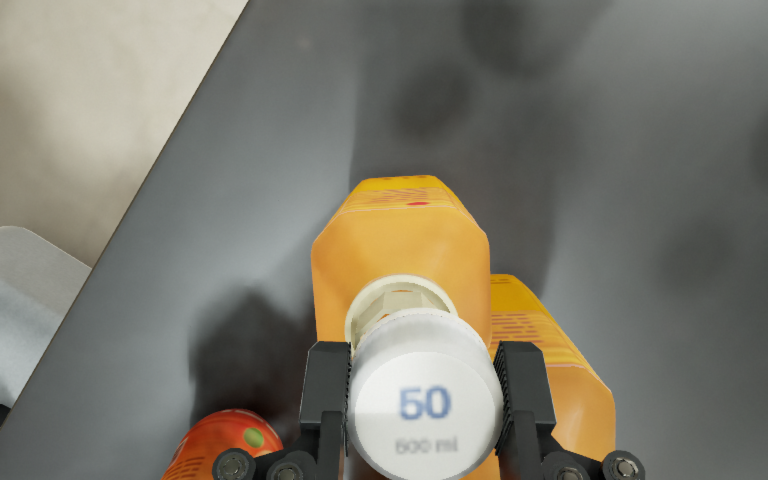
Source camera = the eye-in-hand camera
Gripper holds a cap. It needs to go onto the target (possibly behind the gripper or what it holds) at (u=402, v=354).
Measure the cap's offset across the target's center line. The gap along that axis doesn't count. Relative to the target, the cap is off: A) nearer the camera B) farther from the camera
A
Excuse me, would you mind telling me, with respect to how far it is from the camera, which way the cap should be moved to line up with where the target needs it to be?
Farther from the camera
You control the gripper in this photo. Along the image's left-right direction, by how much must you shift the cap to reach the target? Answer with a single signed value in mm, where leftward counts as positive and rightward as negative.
+4.3 mm
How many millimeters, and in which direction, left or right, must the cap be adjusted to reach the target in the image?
4.3 mm, left
